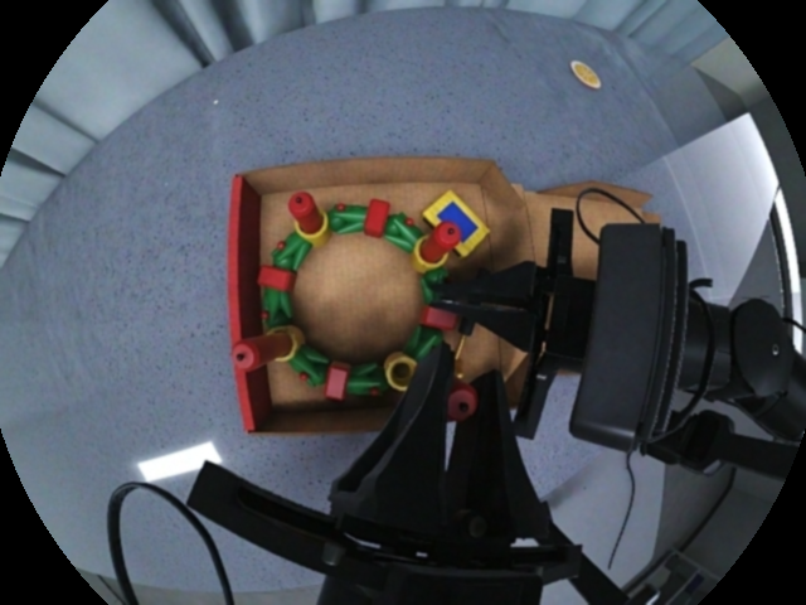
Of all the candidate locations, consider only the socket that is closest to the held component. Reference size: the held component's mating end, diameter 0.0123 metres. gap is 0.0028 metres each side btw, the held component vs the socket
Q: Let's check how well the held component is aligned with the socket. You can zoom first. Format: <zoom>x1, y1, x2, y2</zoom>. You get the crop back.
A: <zoom>350, 300, 480, 430</zoom>
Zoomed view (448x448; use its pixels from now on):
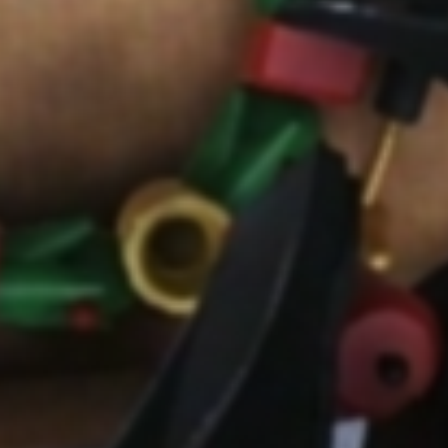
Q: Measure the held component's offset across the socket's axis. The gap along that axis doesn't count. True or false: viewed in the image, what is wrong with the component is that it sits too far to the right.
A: True
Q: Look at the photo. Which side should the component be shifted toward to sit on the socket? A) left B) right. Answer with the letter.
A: A
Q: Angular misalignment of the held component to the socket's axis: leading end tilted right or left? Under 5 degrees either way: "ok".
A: ok
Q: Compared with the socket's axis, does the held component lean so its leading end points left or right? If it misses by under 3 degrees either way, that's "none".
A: none
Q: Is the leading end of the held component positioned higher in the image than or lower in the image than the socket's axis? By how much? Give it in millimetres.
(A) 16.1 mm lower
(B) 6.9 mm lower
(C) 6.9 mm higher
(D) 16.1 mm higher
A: C
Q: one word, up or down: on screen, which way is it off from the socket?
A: up
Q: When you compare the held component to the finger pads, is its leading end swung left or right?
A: Right
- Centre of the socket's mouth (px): (184, 254)
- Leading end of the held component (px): (253, 242)
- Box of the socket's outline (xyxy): [138, 209, 230, 299]
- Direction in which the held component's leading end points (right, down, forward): [-0.14, 0.04, 0.99]
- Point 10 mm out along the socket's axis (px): (191, 265)
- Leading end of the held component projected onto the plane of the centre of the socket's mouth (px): (230, 219)
